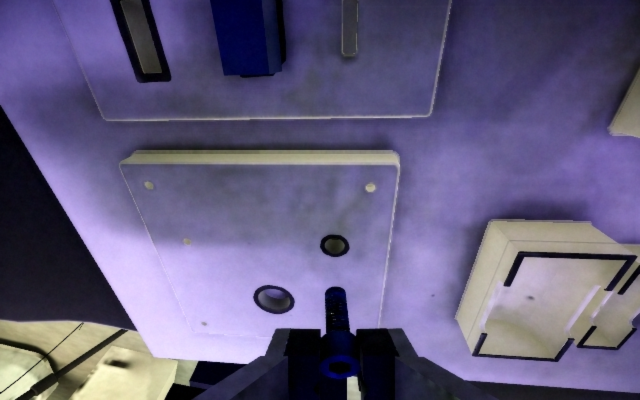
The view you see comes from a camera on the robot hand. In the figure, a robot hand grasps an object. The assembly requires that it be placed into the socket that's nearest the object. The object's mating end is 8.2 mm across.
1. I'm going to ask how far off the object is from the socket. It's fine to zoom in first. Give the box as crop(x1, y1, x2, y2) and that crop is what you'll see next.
crop(240, 200, 440, 400)
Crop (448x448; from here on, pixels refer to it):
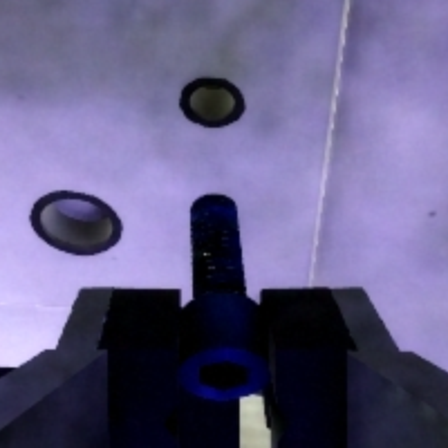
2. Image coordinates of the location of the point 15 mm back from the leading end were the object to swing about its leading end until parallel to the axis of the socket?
[210, 285]
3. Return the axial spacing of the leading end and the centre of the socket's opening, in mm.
18.1
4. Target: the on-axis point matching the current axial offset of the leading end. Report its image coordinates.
[208, 172]
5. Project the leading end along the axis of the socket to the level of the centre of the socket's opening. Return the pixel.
[216, 136]
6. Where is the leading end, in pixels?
[213, 207]
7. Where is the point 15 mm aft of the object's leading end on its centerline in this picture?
[218, 285]
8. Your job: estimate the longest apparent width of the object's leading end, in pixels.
47
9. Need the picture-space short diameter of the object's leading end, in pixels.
32
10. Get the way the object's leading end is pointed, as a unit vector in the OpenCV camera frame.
[0.00, -0.49, 0.87]
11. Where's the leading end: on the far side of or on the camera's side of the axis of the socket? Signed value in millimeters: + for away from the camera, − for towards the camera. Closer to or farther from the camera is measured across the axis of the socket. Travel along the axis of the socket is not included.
8.5
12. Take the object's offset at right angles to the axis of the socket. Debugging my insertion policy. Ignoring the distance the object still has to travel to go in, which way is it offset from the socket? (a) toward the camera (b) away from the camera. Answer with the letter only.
b
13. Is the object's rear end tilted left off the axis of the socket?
no
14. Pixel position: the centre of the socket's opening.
[211, 103]
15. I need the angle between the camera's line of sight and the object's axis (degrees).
49
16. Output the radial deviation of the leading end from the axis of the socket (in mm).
8.6
